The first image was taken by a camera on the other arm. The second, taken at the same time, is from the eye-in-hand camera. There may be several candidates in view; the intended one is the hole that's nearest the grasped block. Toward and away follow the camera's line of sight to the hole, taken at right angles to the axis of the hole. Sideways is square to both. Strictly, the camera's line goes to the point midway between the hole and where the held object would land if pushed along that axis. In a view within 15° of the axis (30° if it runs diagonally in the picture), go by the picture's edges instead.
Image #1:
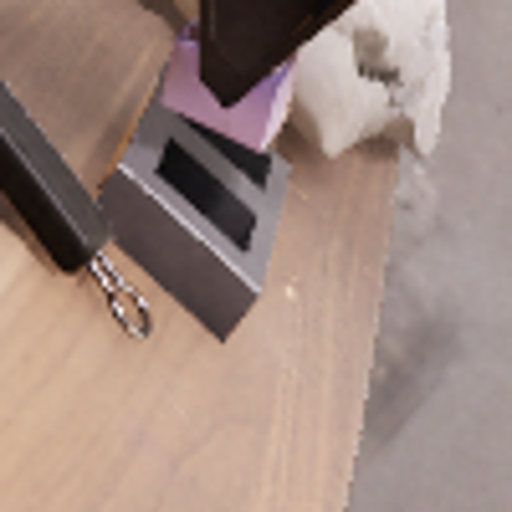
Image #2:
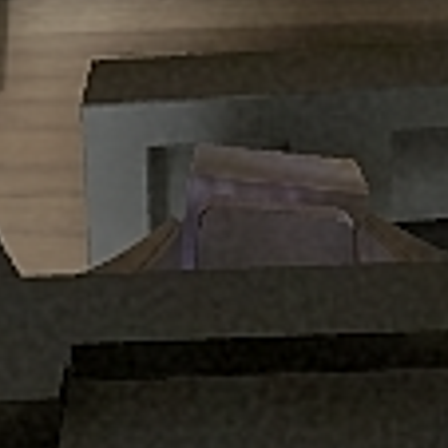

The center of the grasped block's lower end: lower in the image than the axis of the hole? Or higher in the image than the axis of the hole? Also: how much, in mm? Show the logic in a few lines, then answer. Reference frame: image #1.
Leading end at (223, 111), hole at (207, 194)
Gap along the axis ≈ 19.6 mm
Pushed straight in, it lands at (187, 164)
Its miss has a component of 34.0 px up in the image
Scale that way ≈ 3.63 px/mm
Offset = 34.0 / 3.63 = 9.4 mm
Answer: 9.4 mm higher
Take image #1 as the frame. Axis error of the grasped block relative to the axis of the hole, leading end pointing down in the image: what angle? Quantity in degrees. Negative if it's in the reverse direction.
+19
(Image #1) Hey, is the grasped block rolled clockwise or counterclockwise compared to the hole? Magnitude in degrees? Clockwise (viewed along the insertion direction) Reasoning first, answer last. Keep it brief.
Across its leading end, its midline runs from (174, 87) to (273, 135)
Matched to the hole, that would run from (173, 89) to (274, 133)
So it's rolled about 7° clockwise
Answer: 7° clockwise
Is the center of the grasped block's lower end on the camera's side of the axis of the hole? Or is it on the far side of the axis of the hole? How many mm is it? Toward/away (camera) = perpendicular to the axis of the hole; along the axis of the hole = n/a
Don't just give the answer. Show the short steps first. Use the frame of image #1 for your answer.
Image #1: leading end at (223, 111), hole at (207, 194)
Image #2: leading end at (269, 240), hole at (224, 212)
Let g be the gap along the axis, d the offset away from image #1's camera, and s the offset downward in image #1
s ≈ -9.4 mm
In image #1 it looks 20.9 mm out along the axis: 0.95 g + 0.32 d = 20.9
In image #2 it looks 8.2 mm across the axis (right is positive): 0.99 d - 0.12 s = 8.2
Solving: g = 19.6 mm, d = 7.1 mm
Answer: 7.1 mm to the far side
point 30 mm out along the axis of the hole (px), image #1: (265, 111)
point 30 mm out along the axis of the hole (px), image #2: (232, 331)
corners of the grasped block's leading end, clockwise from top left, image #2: (196, 142), (356, 159), (345, 343), (178, 324)
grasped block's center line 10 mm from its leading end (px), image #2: (270, 263)
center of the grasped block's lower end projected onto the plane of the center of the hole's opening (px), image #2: (259, 172)
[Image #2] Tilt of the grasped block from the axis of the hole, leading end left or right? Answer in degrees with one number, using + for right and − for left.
+3
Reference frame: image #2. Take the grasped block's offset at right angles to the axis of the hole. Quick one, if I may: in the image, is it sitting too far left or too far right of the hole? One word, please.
right
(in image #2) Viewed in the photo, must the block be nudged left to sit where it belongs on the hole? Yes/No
Yes
